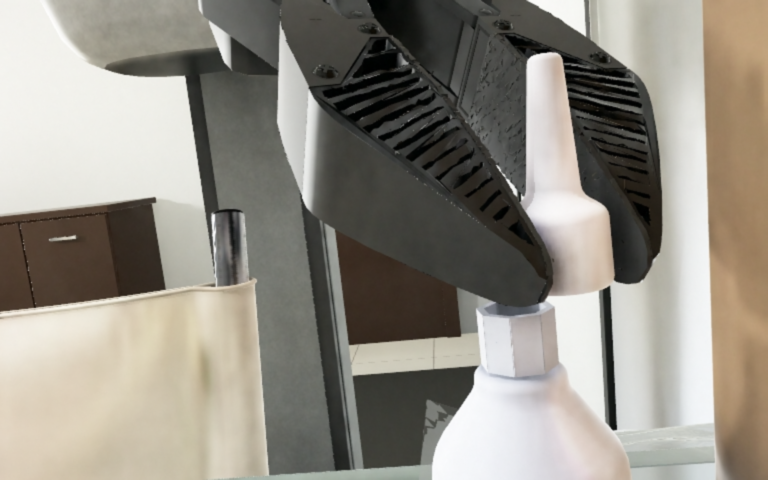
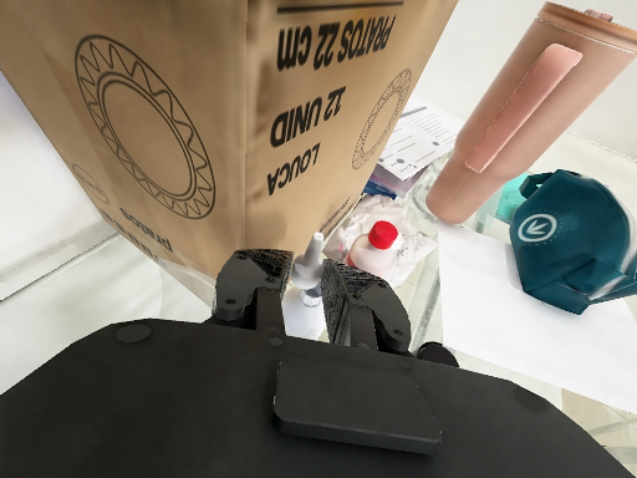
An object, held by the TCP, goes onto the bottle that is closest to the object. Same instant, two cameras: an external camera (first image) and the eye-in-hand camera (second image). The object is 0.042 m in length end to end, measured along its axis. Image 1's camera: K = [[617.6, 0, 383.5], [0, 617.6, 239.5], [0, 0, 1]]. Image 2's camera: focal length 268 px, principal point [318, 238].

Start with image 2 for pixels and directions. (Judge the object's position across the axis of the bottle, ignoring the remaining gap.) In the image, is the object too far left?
Yes
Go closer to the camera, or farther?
Closer.
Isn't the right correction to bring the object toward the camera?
Yes
